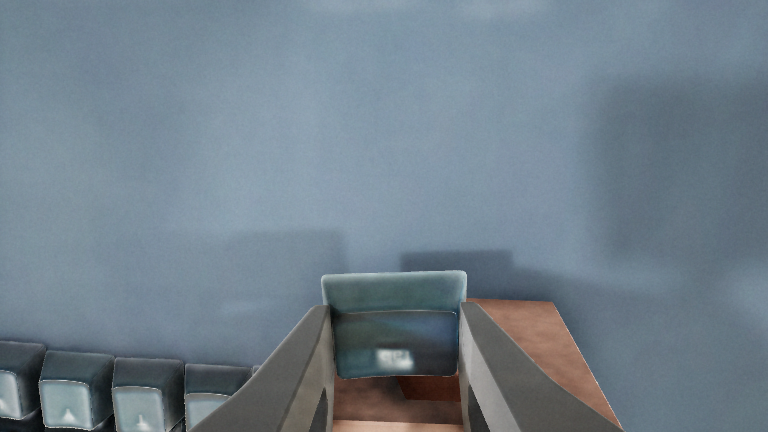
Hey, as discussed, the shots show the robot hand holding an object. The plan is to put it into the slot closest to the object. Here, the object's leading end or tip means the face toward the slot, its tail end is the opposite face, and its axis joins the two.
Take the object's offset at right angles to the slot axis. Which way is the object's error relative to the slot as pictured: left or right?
Left
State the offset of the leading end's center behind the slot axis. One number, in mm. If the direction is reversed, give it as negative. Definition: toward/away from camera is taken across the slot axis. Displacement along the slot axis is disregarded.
-3.8
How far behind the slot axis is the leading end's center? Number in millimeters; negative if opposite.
-3.8
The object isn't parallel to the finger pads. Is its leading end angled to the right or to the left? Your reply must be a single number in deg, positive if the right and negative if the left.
0
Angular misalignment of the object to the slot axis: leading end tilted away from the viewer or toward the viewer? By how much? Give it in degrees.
3° away
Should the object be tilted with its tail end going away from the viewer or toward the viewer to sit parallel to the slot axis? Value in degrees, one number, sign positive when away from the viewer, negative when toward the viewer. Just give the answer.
3
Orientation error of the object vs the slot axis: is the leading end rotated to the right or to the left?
right
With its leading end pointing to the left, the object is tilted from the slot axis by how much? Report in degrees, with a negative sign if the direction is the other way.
-4
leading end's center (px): (396, 364)
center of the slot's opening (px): (465, 382)
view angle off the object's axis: 54°
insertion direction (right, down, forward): [-0.05, 0.94, 0.34]
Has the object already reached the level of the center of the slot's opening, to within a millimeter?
no
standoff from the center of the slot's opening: 4.9 mm
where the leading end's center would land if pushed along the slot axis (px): (395, 385)
